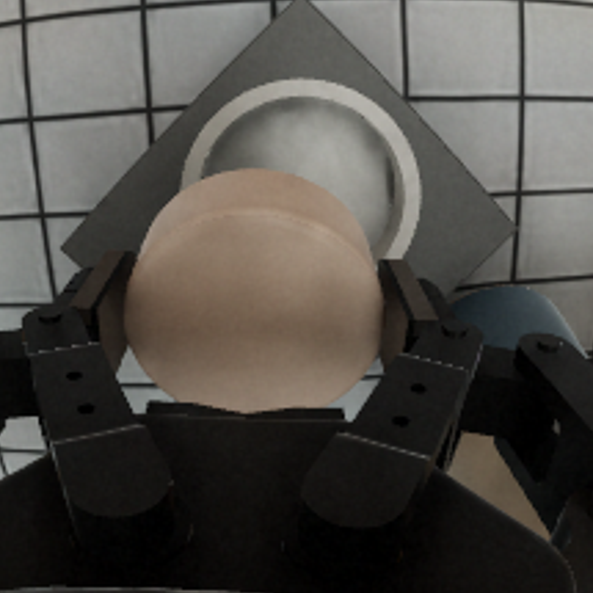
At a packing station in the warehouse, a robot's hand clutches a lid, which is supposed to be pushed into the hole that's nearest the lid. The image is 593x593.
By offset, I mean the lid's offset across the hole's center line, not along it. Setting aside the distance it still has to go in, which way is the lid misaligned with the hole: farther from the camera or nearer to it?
Farther
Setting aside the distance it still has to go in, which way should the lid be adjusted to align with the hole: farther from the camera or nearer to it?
Nearer
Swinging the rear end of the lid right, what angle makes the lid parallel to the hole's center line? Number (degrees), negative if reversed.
+1
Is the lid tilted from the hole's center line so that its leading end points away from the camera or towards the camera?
towards
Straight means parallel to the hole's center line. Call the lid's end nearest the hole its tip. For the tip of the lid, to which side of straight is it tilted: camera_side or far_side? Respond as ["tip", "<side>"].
["tip", "camera_side"]
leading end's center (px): [256, 276]
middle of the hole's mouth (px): [301, 201]
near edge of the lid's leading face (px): [245, 168]
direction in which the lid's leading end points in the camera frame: [0.00, -0.45, 0.89]
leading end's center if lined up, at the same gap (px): [307, 228]
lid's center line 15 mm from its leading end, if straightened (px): [254, 297]
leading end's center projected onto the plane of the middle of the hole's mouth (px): [257, 243]
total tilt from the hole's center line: 11°
